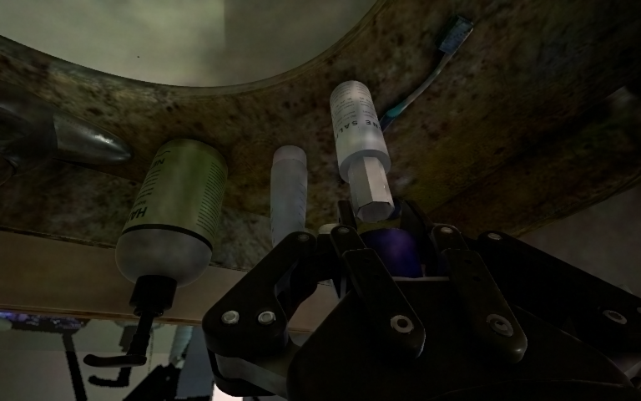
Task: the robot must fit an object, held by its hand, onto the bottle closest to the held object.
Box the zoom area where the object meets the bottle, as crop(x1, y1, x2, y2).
crop(320, 180, 440, 300)
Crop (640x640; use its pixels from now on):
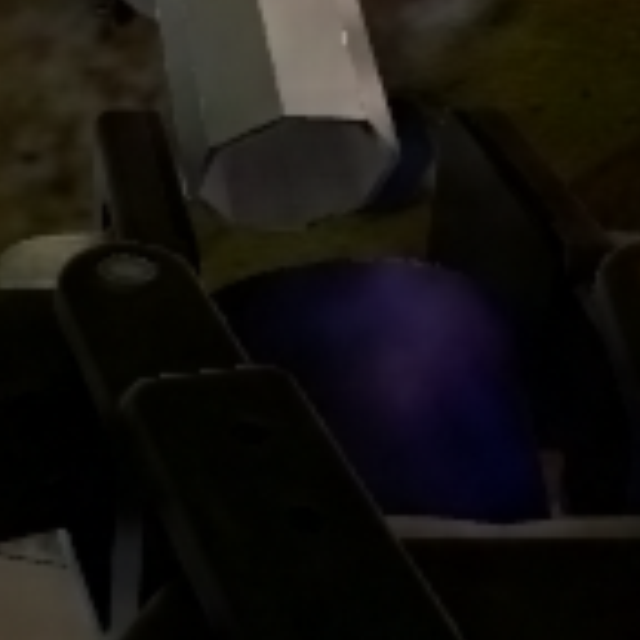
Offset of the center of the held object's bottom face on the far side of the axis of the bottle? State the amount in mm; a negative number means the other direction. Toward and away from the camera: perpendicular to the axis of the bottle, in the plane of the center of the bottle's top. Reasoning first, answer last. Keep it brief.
Leading end at (334, 341), bottle at (293, 176)
Gap along the axis ≈ 20.8 mm
Pushed straight on, it lands at (297, 176)
Its miss has a component of 0.6 px further from the camera
Scale that way ≈ 4.9 px/mm
Offset = 0.6 / 4.9 = 0.1 mm
Answer: +0.1
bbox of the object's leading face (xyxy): [162, 256, 510, 411]
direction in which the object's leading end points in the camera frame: [0.01, -0.81, 0.59]
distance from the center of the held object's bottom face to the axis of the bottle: 0.4 mm
